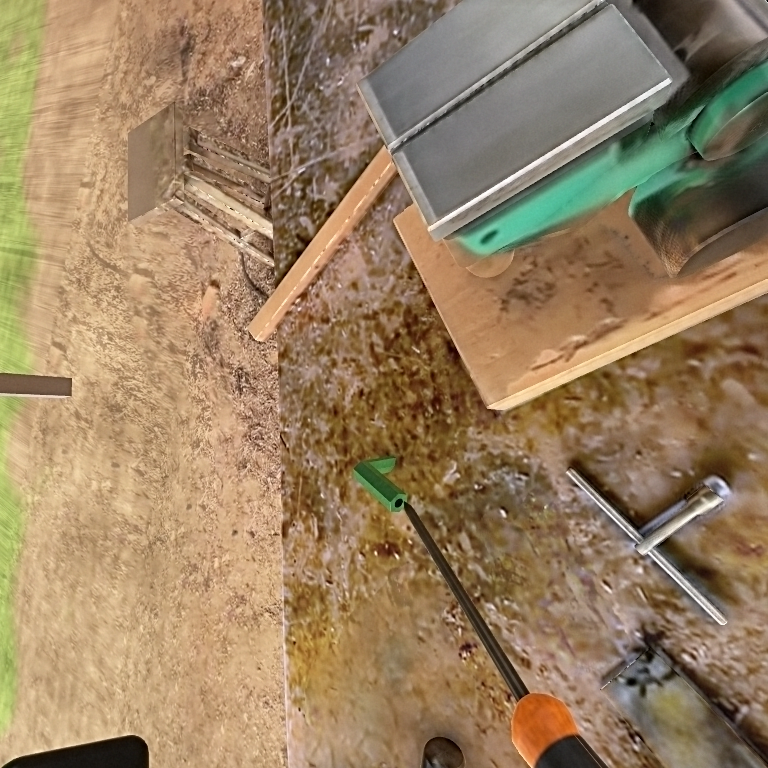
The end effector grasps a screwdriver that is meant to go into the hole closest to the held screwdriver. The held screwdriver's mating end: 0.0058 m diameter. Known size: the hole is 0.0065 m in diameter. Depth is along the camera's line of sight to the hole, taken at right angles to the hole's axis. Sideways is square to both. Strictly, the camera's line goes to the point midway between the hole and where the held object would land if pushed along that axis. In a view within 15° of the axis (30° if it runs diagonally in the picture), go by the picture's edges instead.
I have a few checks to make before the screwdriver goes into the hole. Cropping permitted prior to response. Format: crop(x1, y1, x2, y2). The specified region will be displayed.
crop(340, 440, 440, 540)
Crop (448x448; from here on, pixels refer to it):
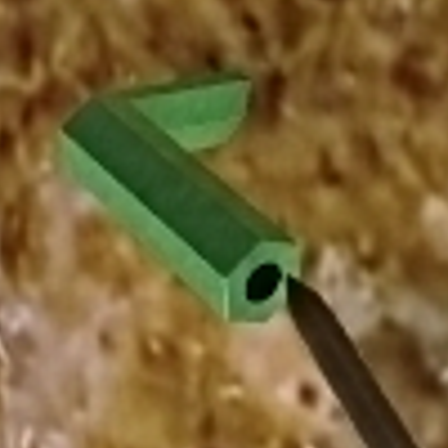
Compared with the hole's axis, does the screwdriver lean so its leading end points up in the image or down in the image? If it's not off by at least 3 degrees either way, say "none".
Up
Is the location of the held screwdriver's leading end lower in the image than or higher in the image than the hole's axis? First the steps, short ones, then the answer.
Leading end at [287, 276], hole at [263, 282]
Gap along the axis ≈ 3.6 mm
Pushed straight in, it lands at [272, 263]
Its miss has a component of 20.3 px up in the image
Scale that way ≈ 7.27 px/mm
Offset = 20.3 / 7.27 = 2.8 mm
=> Higher
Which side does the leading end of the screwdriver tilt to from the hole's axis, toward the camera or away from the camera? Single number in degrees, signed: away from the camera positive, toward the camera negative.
11
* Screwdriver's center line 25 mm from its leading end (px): [356, 390]
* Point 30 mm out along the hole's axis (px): [400, 403]
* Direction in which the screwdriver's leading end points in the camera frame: [-0.31, -0.33, 0.89]
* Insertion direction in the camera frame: [-0.55, -0.30, 0.78]
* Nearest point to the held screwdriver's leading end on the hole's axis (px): [278, 296]
